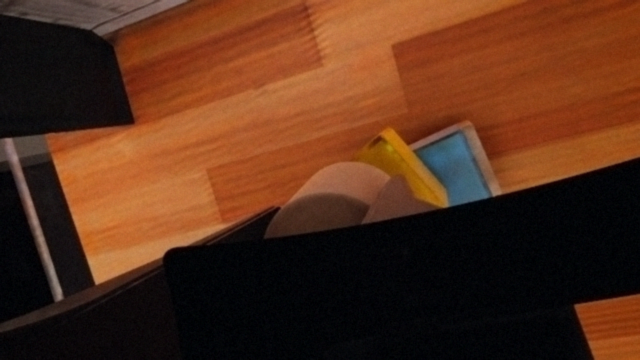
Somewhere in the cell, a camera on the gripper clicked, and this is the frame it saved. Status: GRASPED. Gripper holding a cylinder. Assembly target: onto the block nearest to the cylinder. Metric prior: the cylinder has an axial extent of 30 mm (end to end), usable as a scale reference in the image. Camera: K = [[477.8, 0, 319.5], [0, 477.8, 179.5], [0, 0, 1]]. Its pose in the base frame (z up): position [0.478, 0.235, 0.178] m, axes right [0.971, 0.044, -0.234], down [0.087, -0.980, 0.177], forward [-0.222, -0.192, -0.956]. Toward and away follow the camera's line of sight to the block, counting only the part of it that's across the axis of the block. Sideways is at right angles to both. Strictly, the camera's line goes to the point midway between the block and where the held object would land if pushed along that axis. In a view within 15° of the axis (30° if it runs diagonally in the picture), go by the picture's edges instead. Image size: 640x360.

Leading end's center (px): [352, 216]
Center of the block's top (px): [374, 206]
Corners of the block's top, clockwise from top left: [303, 200], [380, 132], [451, 213], [369, 276]
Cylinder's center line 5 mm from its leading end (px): [349, 222]
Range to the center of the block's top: 13.6 cm
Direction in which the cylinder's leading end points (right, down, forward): [0.22, -0.24, 0.95]
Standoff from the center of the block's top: 13.4 mm
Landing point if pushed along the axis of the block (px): [360, 204]
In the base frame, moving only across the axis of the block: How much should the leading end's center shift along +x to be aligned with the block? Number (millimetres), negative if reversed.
4.0
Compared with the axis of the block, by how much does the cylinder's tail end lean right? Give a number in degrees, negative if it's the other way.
3
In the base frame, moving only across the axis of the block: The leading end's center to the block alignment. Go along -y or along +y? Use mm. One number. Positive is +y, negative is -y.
-0.3
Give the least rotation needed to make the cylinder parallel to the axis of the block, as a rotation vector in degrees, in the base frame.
[-4, -1, 0]
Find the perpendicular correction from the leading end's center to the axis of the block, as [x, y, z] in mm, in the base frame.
[4.0, -0.3, 0.0]
